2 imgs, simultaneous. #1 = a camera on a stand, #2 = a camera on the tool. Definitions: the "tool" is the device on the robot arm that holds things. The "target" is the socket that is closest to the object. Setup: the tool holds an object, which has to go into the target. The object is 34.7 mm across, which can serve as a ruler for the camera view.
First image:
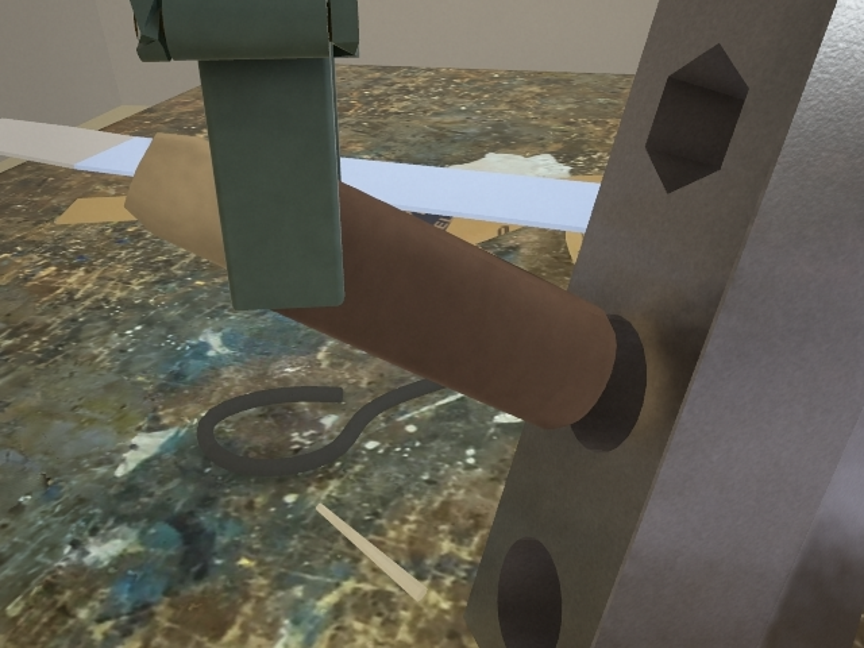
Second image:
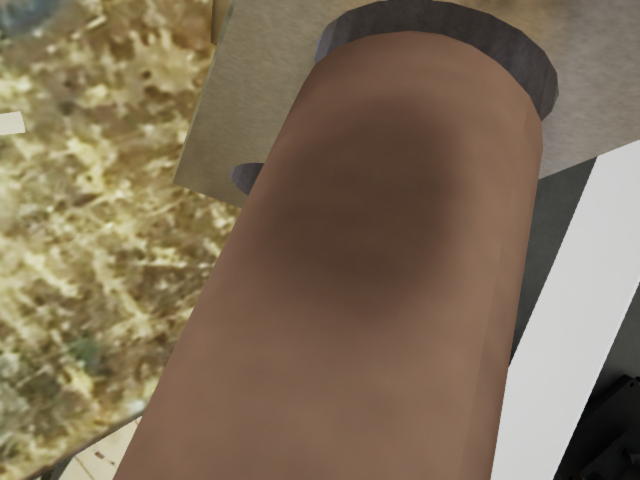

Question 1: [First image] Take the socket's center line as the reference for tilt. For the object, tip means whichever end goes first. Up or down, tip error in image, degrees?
Down 15°
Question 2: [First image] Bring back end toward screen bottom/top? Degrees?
Toward screen bottom, 15°
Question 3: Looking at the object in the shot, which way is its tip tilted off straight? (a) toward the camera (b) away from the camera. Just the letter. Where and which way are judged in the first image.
a
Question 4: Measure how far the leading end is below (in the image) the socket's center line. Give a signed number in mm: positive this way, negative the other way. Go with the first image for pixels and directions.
-2.0
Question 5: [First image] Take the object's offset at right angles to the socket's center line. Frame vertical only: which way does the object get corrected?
Toward the bottom
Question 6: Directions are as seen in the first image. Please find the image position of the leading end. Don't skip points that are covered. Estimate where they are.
(580, 372)
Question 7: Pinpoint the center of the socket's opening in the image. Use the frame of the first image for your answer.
(602, 382)
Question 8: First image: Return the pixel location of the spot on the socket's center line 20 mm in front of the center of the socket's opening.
(537, 374)
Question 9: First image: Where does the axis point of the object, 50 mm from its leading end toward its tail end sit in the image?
(413, 295)
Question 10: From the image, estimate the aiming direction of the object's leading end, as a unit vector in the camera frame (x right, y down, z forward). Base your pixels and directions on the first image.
[0.87, 0.39, 0.30]
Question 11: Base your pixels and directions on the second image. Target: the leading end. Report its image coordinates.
(419, 118)
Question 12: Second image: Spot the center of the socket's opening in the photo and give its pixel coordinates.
(430, 84)
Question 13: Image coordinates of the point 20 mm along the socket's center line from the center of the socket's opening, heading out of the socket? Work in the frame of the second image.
(400, 203)
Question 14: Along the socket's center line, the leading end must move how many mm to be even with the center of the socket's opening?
7.1 mm
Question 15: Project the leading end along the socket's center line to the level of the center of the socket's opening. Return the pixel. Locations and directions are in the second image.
(430, 77)
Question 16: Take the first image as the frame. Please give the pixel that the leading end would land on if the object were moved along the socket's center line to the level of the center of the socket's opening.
(602, 375)
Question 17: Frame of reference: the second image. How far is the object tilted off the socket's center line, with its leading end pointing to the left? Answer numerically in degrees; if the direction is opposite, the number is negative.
-2
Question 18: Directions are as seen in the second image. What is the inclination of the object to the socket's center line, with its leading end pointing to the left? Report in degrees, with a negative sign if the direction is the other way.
-2
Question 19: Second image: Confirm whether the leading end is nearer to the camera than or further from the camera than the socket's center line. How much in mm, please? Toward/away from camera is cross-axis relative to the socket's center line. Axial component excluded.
Nearer, 2.0 mm
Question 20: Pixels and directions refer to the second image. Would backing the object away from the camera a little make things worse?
No
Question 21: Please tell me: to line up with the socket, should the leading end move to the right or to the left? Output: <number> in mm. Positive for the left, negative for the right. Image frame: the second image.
-0.3
